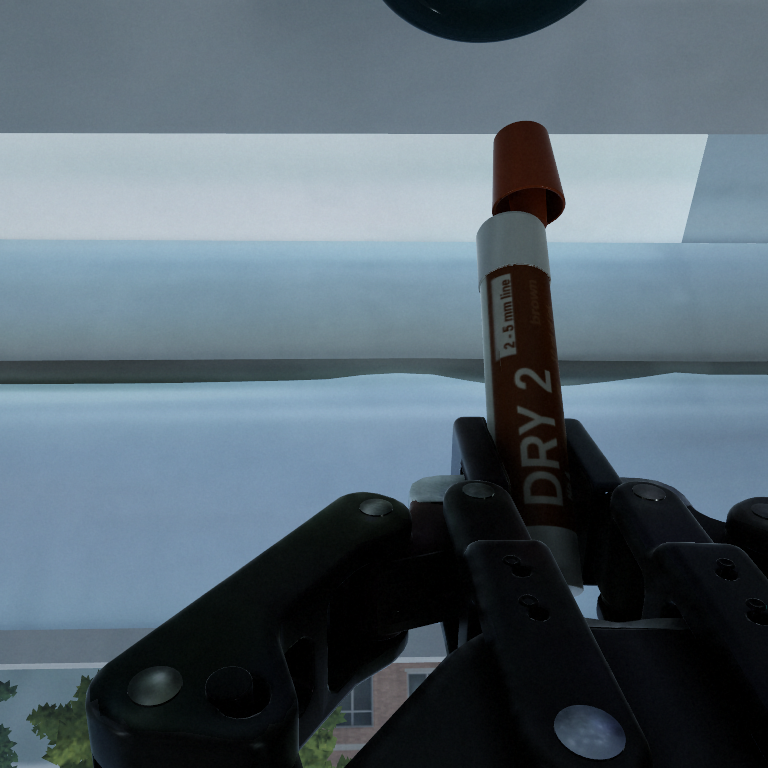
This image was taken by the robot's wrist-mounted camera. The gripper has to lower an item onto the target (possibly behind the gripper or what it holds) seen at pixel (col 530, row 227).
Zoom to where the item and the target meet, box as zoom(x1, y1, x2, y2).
zoom(430, 170, 610, 350)
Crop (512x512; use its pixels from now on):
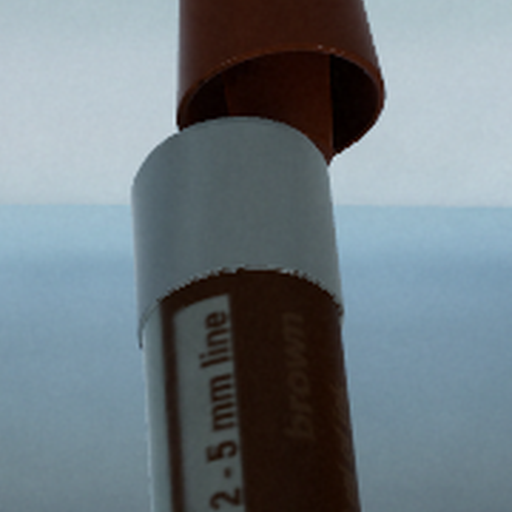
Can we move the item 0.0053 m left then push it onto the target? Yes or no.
No. That move goes the wrong way. Swing the item's tail end 6 degrees to the far side, pivoting on its leading end. Move the item 0.0053 m right. Then push it straight on.
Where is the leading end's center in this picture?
(228,179)
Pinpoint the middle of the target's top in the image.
(286,163)
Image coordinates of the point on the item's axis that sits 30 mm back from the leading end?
(252,459)
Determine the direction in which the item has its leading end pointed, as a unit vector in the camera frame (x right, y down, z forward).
[0.02, -0.88, 0.48]
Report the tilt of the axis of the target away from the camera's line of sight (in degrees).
56 degrees
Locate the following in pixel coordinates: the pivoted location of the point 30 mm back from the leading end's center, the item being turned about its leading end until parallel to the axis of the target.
(259,477)
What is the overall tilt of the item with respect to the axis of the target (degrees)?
6 degrees
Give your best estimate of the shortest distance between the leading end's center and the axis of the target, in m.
0.0053 m
